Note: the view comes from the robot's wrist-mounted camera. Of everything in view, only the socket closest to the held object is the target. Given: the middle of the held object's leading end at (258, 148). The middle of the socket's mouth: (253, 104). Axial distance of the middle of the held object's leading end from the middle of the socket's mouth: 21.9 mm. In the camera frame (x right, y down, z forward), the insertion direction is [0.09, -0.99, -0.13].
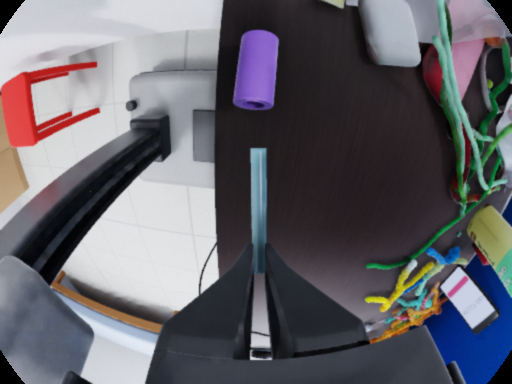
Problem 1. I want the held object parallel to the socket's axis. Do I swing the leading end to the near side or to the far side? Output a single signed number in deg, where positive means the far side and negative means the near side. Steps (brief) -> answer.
Leading end at (258, 148)
50 mm back along its center line: (259, 243)
If it were straight, that would be at (249, 245)
The difference has a component of 2.2 px to the far side
At about 0.7 px/mm, that's 2.2 / 0.7 = 3.1 mm
Its back end leans asin(3.1 / 50) = 4° that way, so its leading end points to the near side
=> 4

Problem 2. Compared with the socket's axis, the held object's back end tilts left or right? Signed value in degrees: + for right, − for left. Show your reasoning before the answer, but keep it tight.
Leading end at (258, 148)
50 mm back along its center line: (259, 243)
If it were straight, that would be at (249, 245)
The difference has a component of 9.6 px right
At about 1.87 px/mm, that's 9.6 / 1.87 = 5.1 mm
Its back end leans asin(5.1 / 50) = 6° that way, so its leading end points left
=> 6

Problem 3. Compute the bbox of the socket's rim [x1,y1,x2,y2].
[241, 101, 264, 108]

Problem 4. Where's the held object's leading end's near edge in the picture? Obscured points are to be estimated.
(258, 148)

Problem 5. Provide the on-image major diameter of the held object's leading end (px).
16 px

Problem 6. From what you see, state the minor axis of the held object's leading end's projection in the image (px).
0 px

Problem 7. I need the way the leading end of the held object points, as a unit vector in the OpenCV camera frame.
[-0.01, -0.98, -0.20]

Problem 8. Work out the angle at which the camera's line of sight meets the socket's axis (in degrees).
74°

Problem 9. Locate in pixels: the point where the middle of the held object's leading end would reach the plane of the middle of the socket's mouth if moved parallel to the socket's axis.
(262, 105)
